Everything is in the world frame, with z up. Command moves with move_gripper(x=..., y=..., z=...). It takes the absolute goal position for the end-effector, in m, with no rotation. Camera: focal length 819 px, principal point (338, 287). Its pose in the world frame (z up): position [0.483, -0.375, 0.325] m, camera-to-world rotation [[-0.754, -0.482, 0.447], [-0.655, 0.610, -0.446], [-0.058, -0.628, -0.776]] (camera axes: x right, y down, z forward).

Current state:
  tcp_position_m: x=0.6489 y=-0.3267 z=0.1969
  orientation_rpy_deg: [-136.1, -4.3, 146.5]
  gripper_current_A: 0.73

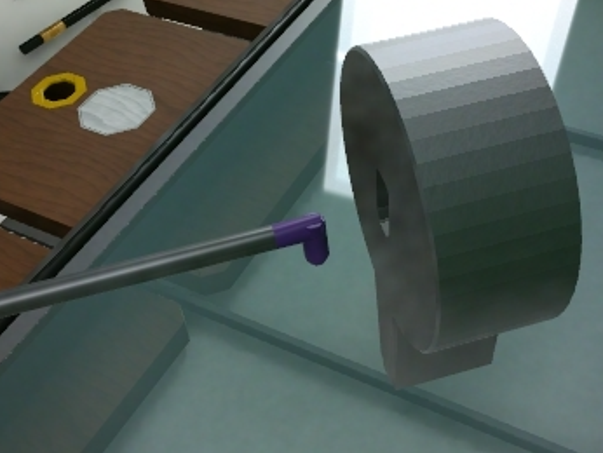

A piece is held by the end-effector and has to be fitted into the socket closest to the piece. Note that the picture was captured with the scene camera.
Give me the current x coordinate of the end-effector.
0.6489
